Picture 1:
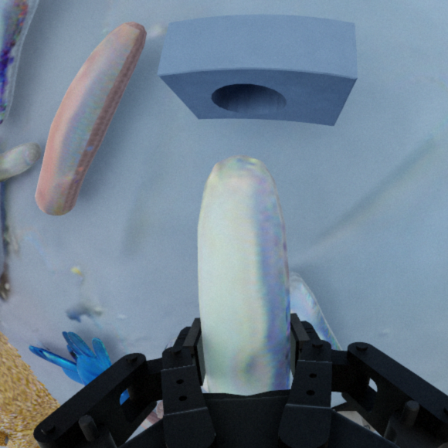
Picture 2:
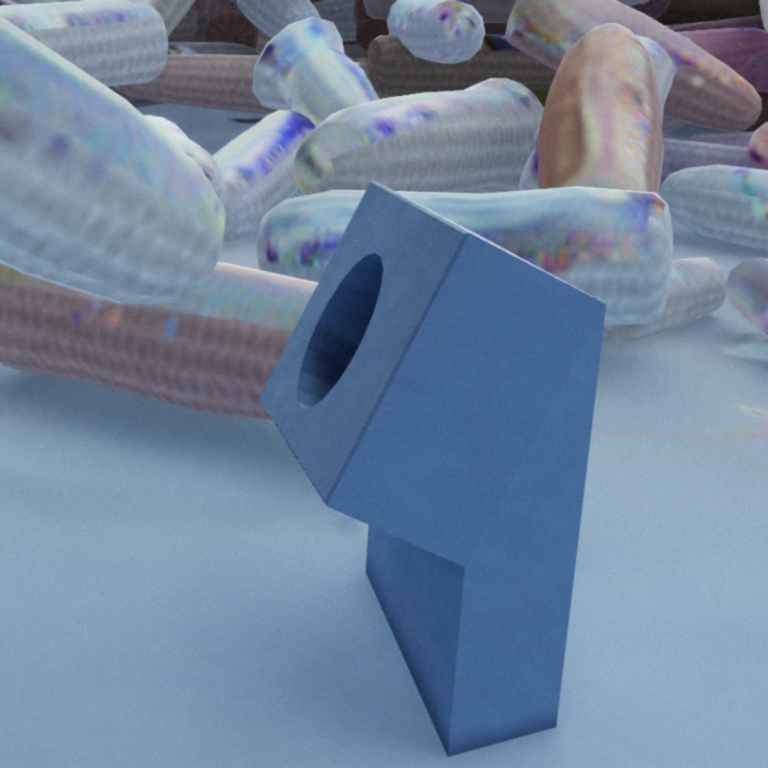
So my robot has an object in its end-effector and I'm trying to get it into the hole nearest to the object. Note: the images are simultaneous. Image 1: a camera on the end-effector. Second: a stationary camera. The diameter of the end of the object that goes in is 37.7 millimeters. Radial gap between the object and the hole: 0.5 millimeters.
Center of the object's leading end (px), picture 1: (239, 158)
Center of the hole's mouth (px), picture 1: (248, 100)
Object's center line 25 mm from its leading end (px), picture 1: (241, 206)
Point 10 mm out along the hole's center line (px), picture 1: (247, 117)
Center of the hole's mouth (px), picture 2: (338, 330)
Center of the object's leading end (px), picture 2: (207, 262)
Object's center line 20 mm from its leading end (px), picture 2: (131, 218)
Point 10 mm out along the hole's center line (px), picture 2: (300, 311)
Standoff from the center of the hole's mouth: 34 mm
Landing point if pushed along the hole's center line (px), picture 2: (338, 325)
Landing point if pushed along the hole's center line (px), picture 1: (244, 99)
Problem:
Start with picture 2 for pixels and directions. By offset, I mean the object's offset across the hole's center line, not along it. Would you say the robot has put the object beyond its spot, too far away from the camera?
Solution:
Yes
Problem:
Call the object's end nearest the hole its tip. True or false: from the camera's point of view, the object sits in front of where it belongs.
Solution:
False
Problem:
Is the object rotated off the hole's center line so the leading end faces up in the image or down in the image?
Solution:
Down
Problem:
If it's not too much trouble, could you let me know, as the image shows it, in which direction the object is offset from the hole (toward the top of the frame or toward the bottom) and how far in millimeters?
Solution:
Toward the top of the frame, 1 mm
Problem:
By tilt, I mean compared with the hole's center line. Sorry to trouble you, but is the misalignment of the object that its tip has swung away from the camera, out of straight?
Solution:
Yes
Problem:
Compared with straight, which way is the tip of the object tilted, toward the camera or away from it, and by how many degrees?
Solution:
Away from the camera, 9°
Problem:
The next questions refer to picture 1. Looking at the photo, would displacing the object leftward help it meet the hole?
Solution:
No
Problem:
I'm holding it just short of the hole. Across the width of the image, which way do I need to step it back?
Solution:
To the right.
